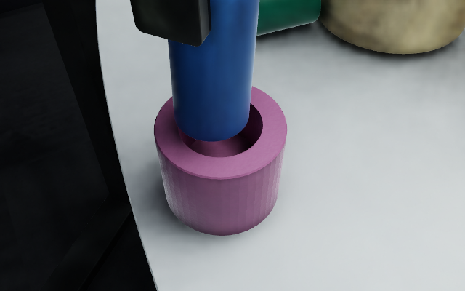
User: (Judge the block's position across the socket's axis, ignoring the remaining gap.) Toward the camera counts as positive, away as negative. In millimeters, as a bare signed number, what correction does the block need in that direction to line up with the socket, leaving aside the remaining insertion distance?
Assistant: 2.2
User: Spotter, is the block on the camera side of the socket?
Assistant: No
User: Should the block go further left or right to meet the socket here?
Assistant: right
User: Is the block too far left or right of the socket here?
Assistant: left
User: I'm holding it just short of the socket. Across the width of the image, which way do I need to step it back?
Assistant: To the right.
